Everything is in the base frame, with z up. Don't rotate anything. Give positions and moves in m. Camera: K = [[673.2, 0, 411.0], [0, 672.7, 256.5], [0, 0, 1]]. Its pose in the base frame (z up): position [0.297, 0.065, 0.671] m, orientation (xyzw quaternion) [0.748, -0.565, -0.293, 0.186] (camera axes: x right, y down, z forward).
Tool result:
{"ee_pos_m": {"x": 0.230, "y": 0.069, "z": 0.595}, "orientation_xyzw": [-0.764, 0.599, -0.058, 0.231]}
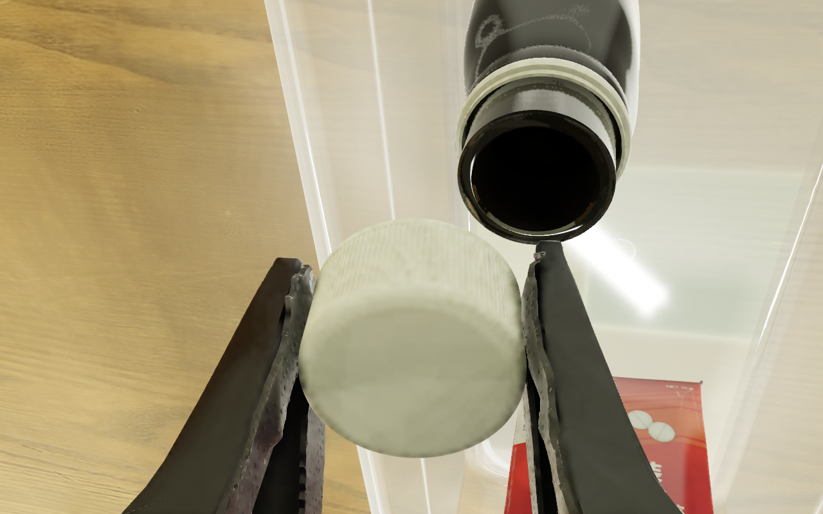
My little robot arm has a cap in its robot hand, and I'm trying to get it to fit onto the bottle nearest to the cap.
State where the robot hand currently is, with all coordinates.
{"x": 0.230, "y": 0.069, "z": 0.595}
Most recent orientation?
[-0.764, 0.599, -0.058, 0.231]
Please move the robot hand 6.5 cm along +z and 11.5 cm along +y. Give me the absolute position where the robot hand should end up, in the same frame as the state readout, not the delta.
{"x": 0.230, "y": 0.184, "z": 0.660}
